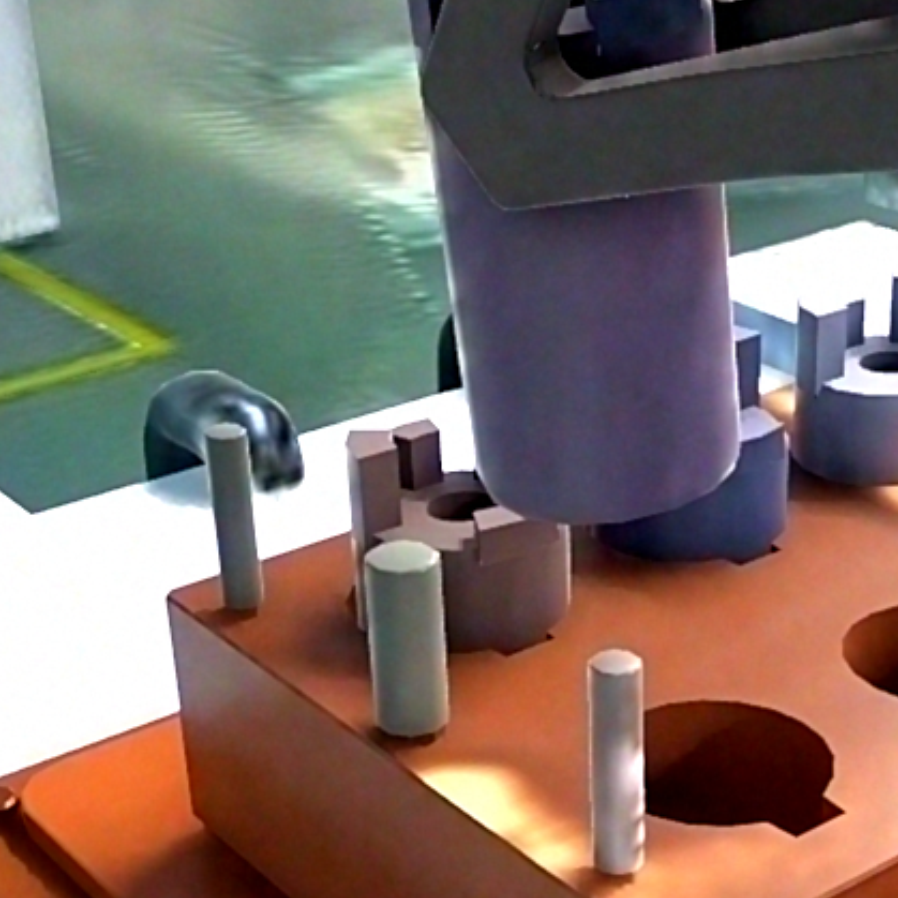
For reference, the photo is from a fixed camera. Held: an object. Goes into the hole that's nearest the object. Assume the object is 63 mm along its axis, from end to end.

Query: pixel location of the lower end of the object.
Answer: [609, 465]

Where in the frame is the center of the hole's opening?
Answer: [726, 766]

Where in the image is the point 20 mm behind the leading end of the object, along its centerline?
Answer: [591, 296]

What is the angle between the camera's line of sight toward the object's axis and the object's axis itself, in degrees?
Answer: 63

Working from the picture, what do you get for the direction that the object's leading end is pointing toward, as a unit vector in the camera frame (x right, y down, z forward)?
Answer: [0.09, 0.84, 0.54]

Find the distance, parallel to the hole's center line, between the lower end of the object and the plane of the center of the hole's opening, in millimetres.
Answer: 40.3 mm

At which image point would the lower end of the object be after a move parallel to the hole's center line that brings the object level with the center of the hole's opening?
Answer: [613, 773]

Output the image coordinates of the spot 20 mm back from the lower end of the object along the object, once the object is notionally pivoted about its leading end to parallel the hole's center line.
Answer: [606, 291]

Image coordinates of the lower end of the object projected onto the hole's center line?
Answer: [731, 459]

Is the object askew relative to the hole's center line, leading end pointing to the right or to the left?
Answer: Right

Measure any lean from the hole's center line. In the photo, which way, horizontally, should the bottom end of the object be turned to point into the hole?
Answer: Left

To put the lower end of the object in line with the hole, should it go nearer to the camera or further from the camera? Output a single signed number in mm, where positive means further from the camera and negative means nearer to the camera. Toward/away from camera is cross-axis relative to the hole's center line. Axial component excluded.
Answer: 1.6

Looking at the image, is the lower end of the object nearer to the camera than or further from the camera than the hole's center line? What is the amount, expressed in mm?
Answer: 1.6 mm nearer

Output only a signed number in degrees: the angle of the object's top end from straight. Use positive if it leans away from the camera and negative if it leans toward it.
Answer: -4

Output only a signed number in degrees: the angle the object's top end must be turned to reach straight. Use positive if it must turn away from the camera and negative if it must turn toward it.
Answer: 4
